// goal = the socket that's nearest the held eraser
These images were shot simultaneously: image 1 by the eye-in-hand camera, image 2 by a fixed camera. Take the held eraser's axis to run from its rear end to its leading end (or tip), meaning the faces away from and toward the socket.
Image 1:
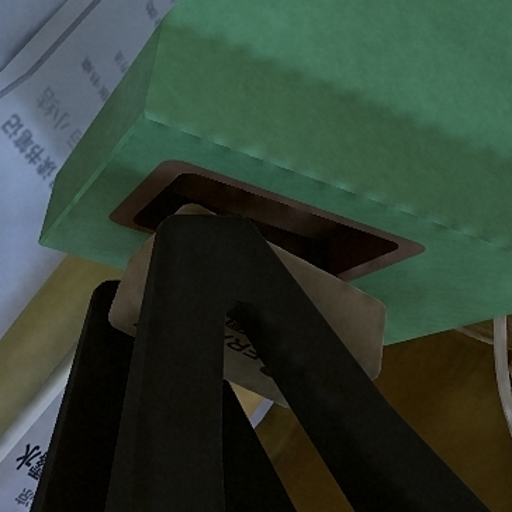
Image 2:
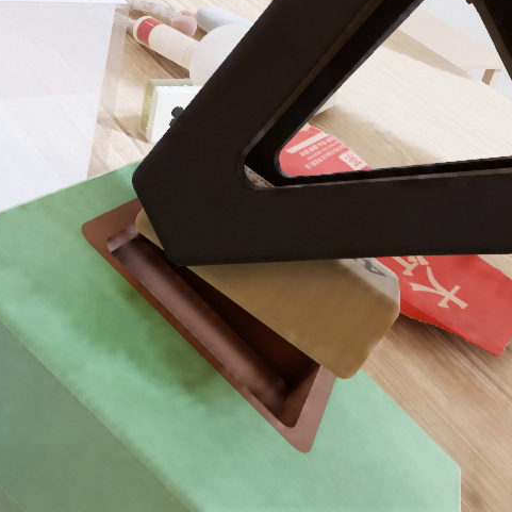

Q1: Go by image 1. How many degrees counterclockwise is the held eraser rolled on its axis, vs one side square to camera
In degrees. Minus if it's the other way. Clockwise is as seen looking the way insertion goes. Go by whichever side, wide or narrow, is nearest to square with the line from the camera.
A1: -25

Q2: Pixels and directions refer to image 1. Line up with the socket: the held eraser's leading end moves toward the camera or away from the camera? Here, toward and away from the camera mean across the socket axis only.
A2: Toward

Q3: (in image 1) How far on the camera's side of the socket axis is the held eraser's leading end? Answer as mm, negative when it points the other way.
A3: -3.0

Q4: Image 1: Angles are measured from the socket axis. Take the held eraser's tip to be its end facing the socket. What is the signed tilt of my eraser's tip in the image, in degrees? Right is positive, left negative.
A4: 5°

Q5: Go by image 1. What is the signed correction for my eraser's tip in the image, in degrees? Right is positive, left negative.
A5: -5°

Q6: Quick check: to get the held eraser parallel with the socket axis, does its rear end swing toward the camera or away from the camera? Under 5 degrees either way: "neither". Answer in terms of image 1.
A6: Away

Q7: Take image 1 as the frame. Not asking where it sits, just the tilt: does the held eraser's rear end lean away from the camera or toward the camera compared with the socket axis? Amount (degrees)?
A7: Toward, 12 degrees

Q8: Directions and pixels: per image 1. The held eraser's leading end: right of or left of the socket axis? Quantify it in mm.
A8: Left, 0.2 mm

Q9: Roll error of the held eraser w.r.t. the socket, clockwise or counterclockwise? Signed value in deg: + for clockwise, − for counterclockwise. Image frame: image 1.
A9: 1

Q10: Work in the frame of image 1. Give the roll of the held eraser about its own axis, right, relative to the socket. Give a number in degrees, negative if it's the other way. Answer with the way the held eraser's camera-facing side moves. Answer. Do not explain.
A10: 1
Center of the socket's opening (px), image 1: (261, 233)
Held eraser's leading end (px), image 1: (254, 279)
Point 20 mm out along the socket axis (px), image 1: (246, 349)
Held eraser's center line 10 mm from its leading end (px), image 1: (242, 331)
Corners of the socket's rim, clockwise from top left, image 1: (128, 222), (185, 169), (405, 245), (319, 281)
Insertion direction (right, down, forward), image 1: [0.15, -0.89, 0.42]
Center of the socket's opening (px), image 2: (223, 307)
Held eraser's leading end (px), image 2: (252, 289)
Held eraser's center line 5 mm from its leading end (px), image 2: (270, 264)
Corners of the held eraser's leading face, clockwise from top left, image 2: (126, 226), (177, 210), (356, 340), (347, 388)
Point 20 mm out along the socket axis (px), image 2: (306, 225)
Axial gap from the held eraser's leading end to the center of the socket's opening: 7.2 mm
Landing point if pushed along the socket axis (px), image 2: (223, 318)
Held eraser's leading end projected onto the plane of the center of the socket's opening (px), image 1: (259, 239)
